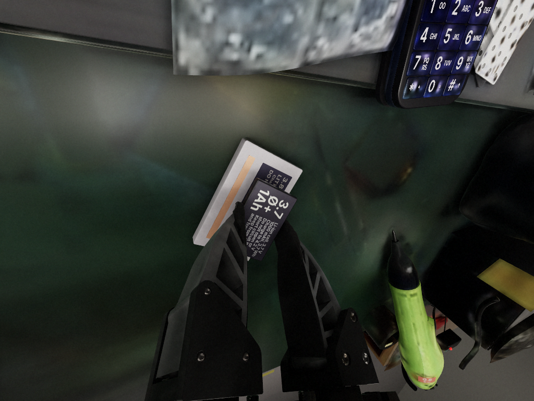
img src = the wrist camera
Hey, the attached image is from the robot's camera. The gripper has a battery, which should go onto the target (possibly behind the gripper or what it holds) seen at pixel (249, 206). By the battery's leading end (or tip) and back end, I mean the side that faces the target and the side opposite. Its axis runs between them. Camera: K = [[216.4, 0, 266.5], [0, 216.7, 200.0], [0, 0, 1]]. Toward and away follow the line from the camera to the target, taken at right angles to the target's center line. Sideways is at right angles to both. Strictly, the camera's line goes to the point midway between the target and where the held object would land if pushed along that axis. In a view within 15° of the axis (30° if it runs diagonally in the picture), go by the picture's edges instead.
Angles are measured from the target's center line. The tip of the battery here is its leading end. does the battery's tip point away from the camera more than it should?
yes

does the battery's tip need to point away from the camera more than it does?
no
